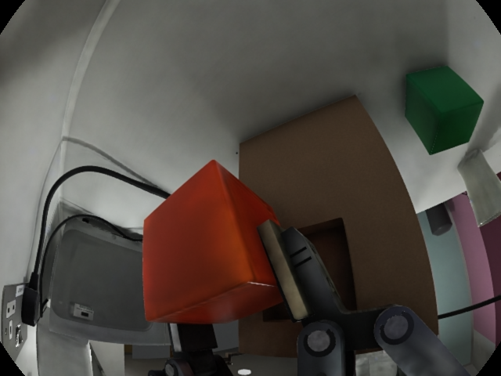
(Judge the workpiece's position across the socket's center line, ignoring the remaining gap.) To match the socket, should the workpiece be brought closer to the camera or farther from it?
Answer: Closer
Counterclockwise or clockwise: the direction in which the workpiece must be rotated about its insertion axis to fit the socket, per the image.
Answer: clockwise
